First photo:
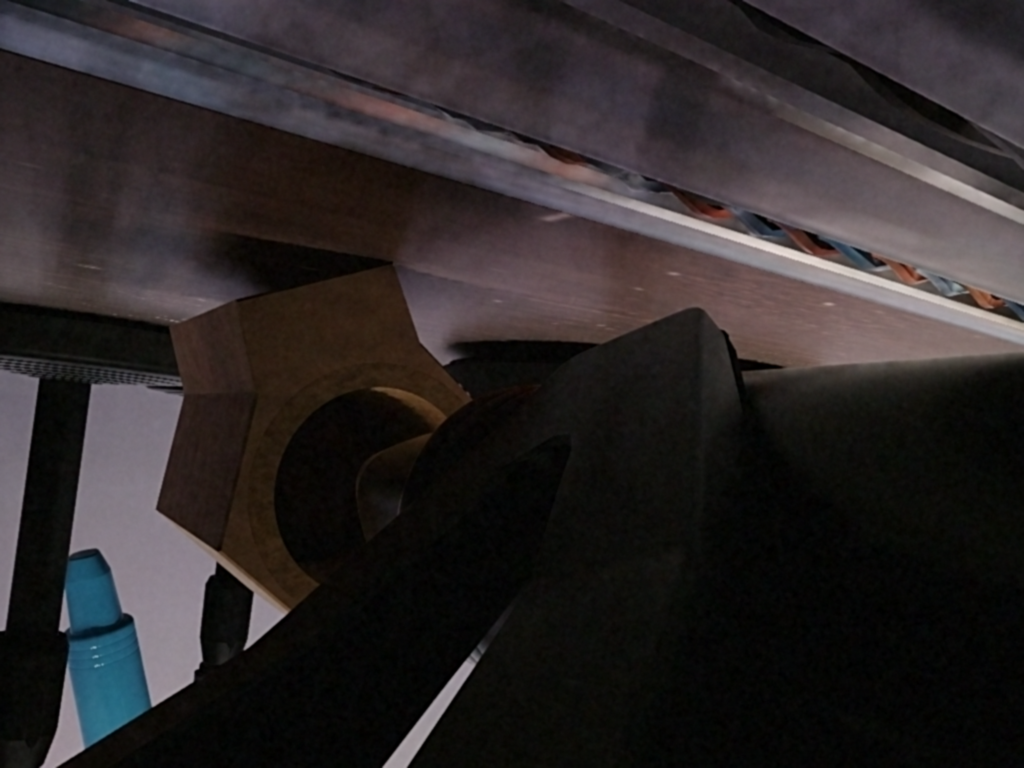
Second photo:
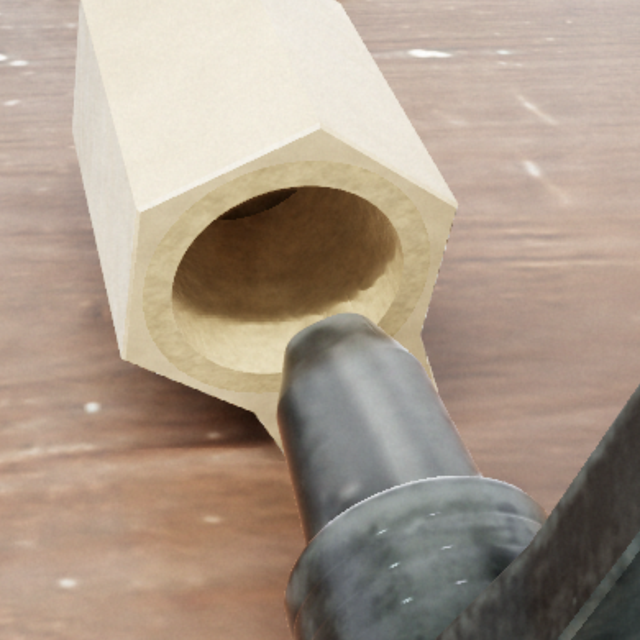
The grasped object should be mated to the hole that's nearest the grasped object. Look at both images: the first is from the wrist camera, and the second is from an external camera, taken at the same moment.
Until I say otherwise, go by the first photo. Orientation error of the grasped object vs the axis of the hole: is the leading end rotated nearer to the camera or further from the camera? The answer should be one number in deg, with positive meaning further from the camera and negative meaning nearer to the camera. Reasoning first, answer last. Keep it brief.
Leading end at [401, 501]
50 mm back along its center line: [593, 541]
If it were straight, that would be at [589, 548]
The difference has a component of 1.9 px further from the camera
At about 8.28 px/mm, that's 1.9 / 8.28 = 0.2 mm
Its back end leans asin(0.2 / 50) = 0° that way
=> 0
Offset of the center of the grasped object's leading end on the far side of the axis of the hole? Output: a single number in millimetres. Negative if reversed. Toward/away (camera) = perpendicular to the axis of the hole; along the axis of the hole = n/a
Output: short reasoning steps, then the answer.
The first photo: leading end at [401, 501], hole at [379, 492]
The second photo: leading end at [336, 356], hole at [289, 285]
Let g be the gap along the axis, d the offset away from the first photo's camera, and s the offset downward in the first photo
s ≈ 0.5 mm
In the first photo it looks 3.5 mm out along the axis: 0.36 g + 0.93 d = 3.5
In the second photo it looks 11.3 mm out along the axis: 0.67 g - 0.35 d - 0.66 s = 11.3
Solving: g = 16.1 mm, d = -2.5 mm
=> -2.5
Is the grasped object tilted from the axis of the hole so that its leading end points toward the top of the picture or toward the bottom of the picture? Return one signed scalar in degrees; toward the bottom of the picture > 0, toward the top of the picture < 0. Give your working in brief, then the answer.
Leading end at [401, 501]
50 mm back along its center line: [593, 541]
If it were straight, that would be at [589, 548]
The difference has a component of 7.9 px toward the top of the picture
At about 10.07 px/mm, that's 7.9 / 10.07 = 0.8 mm
Its back end leans asin(0.8 / 50) = 1° that way, so its leading end points toward the bottom of the picture
=> 1
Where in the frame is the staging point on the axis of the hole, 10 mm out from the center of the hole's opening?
[402, 498]
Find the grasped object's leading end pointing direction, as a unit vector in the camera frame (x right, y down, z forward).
[-0.49, 0.03, 0.87]
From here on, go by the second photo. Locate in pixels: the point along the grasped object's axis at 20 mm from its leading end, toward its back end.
[379, 466]
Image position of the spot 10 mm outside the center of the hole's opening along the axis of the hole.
[306, 330]
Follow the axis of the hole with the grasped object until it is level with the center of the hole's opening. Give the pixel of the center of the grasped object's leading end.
[306, 282]
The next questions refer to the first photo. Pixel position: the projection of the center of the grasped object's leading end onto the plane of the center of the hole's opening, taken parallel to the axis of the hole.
[364, 492]
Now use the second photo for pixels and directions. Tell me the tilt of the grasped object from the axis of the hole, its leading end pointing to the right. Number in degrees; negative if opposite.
1
